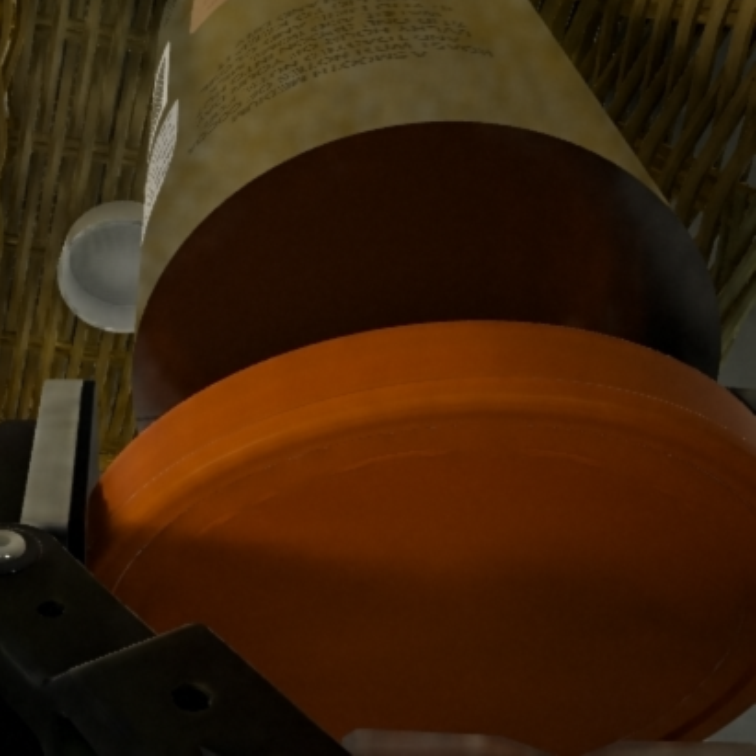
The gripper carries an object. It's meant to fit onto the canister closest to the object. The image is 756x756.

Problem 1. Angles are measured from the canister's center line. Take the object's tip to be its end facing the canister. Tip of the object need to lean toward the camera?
No
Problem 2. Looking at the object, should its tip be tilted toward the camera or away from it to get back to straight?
away
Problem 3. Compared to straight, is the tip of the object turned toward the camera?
Yes
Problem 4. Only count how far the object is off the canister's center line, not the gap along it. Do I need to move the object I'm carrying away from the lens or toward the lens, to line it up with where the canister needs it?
I need to move it toward the lens.
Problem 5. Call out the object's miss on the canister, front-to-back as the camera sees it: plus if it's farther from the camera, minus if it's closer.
+4 mm
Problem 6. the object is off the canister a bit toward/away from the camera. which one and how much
away, 4 mm
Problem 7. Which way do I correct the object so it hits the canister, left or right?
right
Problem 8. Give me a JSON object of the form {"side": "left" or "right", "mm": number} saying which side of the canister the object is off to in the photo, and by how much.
{"side": "left", "mm": 5}
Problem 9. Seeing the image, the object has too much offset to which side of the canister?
The left
